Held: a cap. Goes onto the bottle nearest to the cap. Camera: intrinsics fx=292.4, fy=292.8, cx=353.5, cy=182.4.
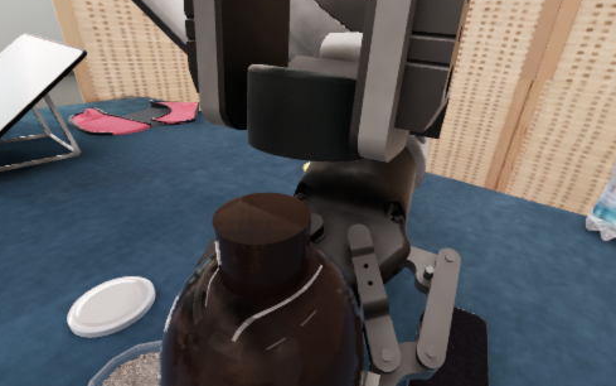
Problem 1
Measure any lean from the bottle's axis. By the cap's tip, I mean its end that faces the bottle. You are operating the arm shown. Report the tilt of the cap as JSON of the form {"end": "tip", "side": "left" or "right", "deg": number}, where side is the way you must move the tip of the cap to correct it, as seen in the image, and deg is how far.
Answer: {"end": "tip", "side": "right", "deg": 4}
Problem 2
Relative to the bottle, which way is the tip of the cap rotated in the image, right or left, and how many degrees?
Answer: Left, 4 degrees
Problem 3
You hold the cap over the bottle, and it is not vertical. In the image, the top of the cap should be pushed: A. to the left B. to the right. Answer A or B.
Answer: A
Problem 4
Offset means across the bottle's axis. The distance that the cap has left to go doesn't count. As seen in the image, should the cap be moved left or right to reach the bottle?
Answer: Left
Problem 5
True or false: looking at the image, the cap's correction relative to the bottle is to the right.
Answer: False
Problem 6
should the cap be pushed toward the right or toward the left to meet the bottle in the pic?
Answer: toward the left
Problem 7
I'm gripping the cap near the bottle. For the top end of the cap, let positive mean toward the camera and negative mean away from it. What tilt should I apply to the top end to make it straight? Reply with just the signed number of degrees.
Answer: 7
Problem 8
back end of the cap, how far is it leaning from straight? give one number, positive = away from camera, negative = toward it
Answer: +7°
